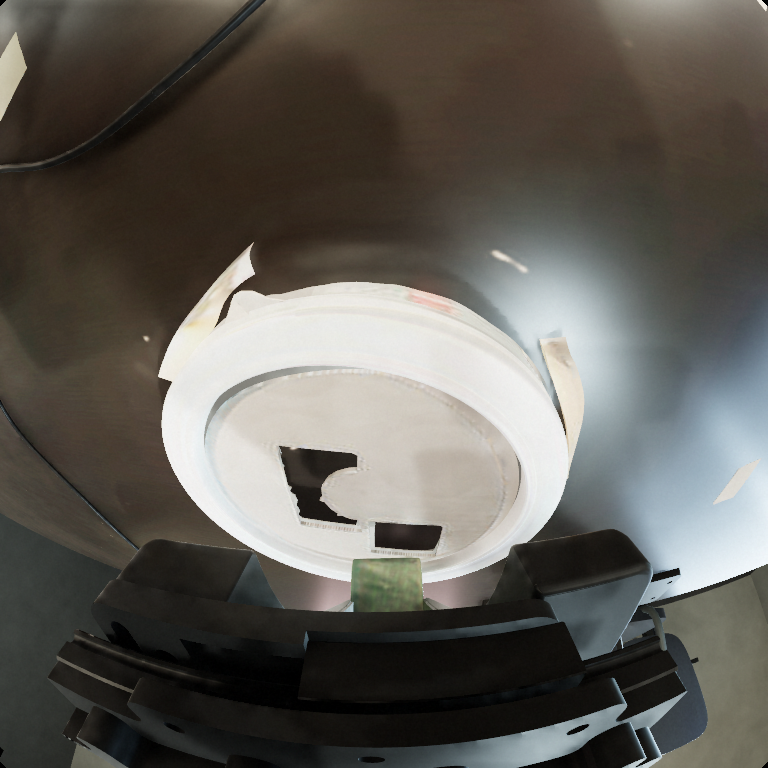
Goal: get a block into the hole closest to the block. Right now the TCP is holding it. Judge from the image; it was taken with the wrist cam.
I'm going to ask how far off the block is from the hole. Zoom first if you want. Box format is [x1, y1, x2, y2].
[300, 460, 470, 630]
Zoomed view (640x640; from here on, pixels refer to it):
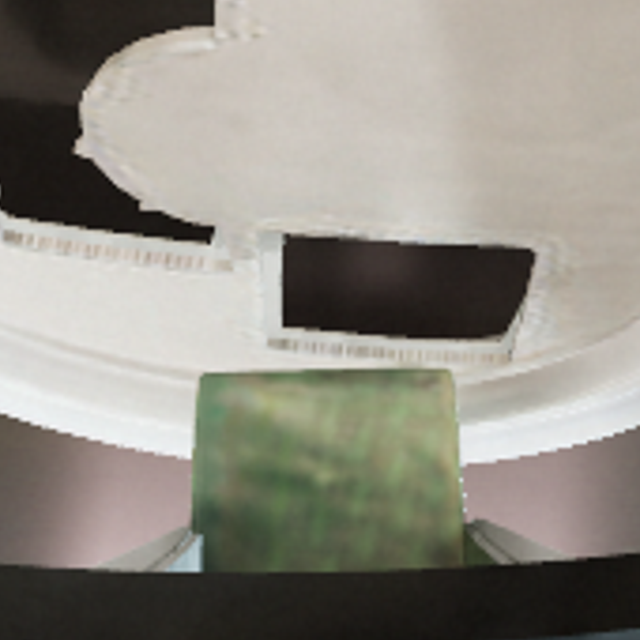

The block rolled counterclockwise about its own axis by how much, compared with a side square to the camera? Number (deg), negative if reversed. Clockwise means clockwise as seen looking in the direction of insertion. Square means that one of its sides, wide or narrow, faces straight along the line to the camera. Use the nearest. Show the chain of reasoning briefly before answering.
Across its leading end, its midline runs from [207, 408] to [450, 403]
Square to the camera, that would run from [206, 407] to [450, 404]
So it's rolled about 1° counterclockwise
Answer: 1

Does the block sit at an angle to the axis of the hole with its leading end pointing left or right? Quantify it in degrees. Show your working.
Leading end at [328, 407]
20 mm back along its center line: [330, 560]
If it were straight, that would be at [312, 555]
The difference has a component of 17.8 px right
At about 8.66 px/mm, that's 17.8 / 8.66 = 2.1 mm
Its rear end leans asin(2.1 / 20) = 6° that way, so its leading end points left
Answer: left, 6°

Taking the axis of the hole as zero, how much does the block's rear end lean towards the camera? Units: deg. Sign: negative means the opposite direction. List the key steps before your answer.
Leading end at [328, 407]
20 mm back along its center line: [330, 560]
If it were straight, that would be at [312, 555]
The difference has a component of 4.7 px away from the camera
At about 2.6 px/mm, that's 4.7 / 2.6 = 1.8 mm
Its rear end leans asin(1.8 / 20) = 5° that way, so its leading end points towards the camera
Answer: -5

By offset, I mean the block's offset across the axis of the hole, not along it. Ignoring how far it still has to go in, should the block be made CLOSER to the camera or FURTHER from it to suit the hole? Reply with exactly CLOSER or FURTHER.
FURTHER

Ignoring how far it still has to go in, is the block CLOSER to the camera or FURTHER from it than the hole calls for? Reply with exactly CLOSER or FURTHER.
CLOSER
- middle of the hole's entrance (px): [394, 304]
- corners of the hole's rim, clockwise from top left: [256, 230], [541, 246], [514, 365], [266, 350]
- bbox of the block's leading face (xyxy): [194, 360, 456, 444]
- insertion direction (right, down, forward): [0.09, -0.60, 0.80]
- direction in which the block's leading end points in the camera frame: [-0.01, -0.67, 0.74]
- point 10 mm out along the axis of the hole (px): [389, 367]
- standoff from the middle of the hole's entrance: 22.2 mm
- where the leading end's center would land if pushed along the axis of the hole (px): [343, 258]
